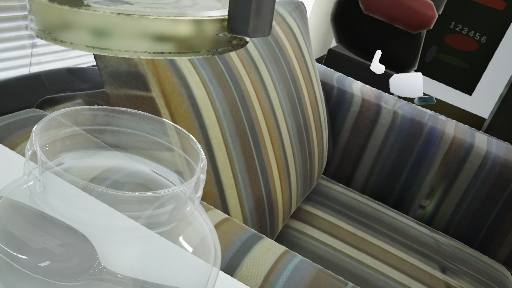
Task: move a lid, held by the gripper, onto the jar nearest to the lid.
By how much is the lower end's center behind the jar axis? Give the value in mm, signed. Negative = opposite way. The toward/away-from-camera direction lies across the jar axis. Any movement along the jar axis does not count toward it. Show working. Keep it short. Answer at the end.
Lower end at (144, 31), jar at (124, 144)
Gap along the axis ≈ 40.6 mm
Pushed straight on, it lands at (122, 143)
Its miss has a component of 0.8 px away from the viewer
Scale that way ≈ 1.43 px/mm
Offset = 0.8 / 1.43 = 0.6 mm
Final answer: 0.6
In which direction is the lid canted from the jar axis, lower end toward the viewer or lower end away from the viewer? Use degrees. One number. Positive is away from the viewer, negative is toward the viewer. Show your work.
If it were straight, the lid would be seen about 73° from end-on
It's seen about 78° from end-on
Its upper end leans 78 - 73 = 5° away from the viewer, so its lower end points toward the viewer
Final answer: -5
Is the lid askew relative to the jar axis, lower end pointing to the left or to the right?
right
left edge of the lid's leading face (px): (31, 23)
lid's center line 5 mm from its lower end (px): (144, 14)
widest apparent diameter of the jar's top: 179 px
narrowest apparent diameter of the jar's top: 86 px
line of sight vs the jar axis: 60°
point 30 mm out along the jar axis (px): (140, 63)
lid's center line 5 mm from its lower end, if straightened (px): (147, 15)
